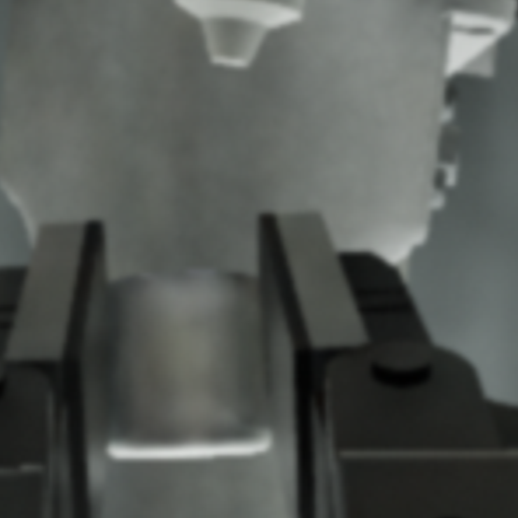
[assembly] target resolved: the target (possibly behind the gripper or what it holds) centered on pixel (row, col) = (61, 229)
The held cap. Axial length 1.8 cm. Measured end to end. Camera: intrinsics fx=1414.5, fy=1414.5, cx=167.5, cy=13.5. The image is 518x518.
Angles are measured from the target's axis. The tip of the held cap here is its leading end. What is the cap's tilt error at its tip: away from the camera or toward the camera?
The tip is off by 10° away from the camera.
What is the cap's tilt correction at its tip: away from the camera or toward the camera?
The tip needs 10° toward the camera.
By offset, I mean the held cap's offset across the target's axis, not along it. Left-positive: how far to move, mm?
-2.1 mm
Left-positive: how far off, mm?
2.1 mm
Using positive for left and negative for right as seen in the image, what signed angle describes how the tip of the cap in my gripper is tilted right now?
10°
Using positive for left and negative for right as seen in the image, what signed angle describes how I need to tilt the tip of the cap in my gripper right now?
-10°
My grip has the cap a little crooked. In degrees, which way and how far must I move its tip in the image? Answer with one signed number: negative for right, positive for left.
-10°
